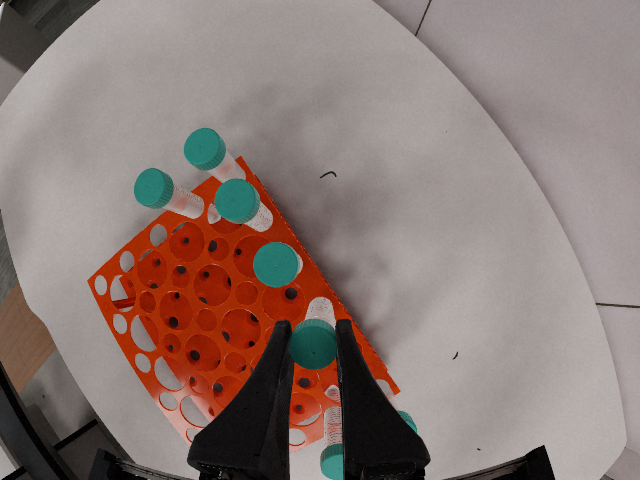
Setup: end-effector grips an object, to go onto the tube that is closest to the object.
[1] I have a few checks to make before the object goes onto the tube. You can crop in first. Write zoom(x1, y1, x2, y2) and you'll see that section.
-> zoom(280, 290, 380, 390)
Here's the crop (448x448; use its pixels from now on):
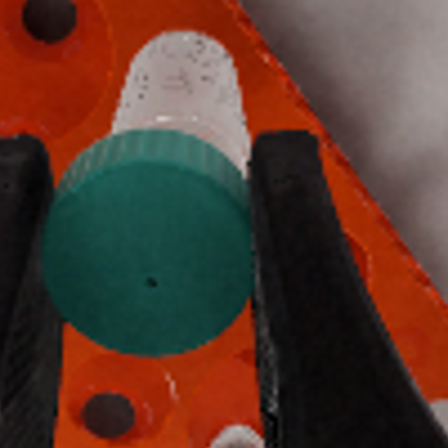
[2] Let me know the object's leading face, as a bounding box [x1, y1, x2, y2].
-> [49, 125, 259, 318]
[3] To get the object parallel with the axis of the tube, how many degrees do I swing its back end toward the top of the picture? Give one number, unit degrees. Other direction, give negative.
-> +6
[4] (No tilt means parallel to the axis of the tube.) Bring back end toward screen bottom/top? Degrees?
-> Toward screen top, 6°
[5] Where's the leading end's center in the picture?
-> (153, 225)
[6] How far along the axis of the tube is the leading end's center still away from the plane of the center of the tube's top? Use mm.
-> Hard to tell when looking along the axis: roughly 0 to 4 mm. A side view would help.
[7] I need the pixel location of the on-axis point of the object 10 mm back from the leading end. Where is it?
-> (149, 261)
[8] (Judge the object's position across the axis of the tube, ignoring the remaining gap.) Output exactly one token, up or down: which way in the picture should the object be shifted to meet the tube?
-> up
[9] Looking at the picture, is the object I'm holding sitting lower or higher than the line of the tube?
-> lower
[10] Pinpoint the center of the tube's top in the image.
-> (177, 188)
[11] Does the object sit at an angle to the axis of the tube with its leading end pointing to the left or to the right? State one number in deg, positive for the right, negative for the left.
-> +1
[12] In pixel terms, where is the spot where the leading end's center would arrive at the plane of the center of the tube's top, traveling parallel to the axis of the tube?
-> (154, 219)
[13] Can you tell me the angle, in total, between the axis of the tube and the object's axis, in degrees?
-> 6°
